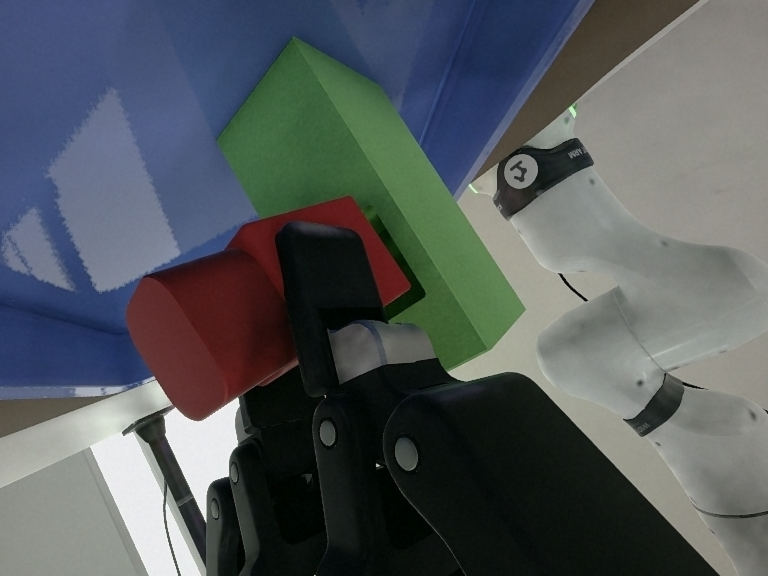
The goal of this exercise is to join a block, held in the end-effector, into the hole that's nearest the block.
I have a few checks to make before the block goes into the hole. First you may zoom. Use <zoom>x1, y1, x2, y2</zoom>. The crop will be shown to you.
<zoom>110, 70, 530, 490</zoom>
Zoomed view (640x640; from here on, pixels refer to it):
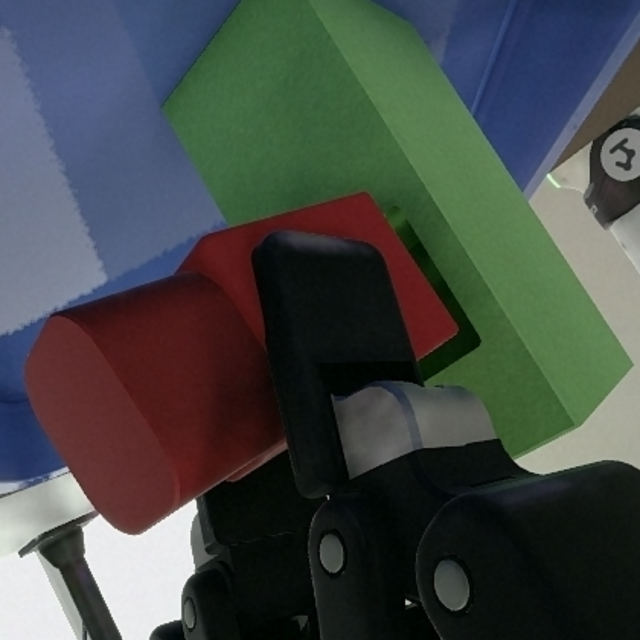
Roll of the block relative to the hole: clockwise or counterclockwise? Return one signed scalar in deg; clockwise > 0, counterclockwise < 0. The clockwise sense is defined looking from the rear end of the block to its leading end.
1
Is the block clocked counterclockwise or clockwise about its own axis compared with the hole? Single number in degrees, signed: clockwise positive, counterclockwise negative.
1
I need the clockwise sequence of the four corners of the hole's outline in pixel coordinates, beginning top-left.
(295, 291), (396, 202), (483, 343), (368, 418)
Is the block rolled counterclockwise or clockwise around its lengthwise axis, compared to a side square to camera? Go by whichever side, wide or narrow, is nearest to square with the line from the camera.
counterclockwise
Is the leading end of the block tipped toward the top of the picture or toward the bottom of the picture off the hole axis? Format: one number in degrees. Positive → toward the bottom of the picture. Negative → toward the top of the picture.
-10
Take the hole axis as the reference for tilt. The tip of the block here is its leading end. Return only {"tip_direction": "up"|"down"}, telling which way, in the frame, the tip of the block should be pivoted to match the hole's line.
{"tip_direction": "down"}
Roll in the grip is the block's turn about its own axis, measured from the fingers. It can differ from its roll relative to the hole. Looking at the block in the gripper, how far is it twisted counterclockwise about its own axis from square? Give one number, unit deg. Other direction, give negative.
-1
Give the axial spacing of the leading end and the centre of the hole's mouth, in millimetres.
5.5 mm
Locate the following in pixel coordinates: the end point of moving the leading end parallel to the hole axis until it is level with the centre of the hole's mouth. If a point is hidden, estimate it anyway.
(379, 296)
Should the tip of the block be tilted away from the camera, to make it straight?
Yes
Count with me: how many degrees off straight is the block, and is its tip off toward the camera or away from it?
8 degrees, toward the camera.
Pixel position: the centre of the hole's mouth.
(381, 315)
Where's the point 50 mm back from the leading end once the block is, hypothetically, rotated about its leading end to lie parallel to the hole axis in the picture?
(152, 341)
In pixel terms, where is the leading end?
(365, 299)
